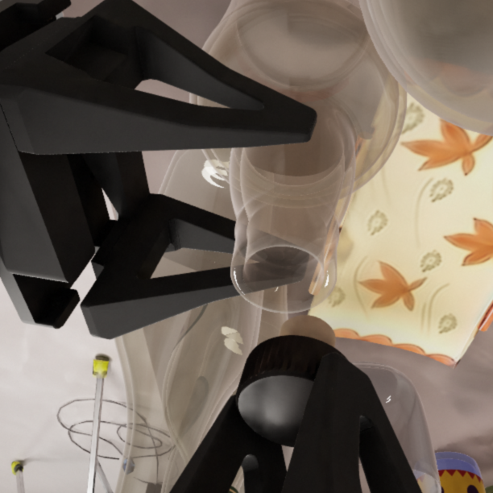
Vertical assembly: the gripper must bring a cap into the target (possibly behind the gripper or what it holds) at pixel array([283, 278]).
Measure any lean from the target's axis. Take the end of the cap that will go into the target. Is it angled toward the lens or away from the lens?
Away from the lens
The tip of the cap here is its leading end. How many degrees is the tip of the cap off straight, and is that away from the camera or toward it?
5.9°, away from the camera
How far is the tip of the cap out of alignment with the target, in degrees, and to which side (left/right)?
6.4 degrees, right
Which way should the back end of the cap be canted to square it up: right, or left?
It should be canted right.
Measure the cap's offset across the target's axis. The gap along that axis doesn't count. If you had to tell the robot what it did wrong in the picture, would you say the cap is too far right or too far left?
I'd say it's too far right.
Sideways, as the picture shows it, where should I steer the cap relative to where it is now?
Further left
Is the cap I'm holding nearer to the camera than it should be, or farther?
It's farther than it should be.
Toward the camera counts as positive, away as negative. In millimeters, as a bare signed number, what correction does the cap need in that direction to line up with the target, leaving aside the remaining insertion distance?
8.1
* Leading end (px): (307, 334)
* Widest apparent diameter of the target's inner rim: 82 px
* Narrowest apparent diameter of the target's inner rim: 59 px
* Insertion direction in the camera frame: [0.08, -0.70, 0.71]
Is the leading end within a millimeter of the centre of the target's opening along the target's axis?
No
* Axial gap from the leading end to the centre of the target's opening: 13.1 mm
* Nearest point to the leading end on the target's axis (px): (280, 312)
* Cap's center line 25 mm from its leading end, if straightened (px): (305, 413)
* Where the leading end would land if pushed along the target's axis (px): (309, 299)
